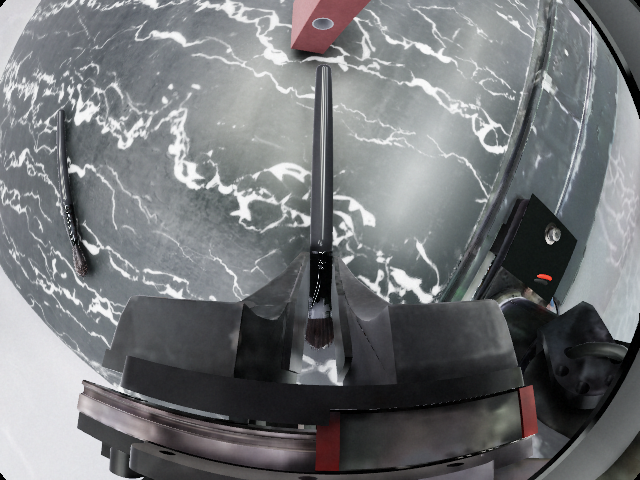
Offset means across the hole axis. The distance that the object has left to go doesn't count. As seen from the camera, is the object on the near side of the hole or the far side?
far
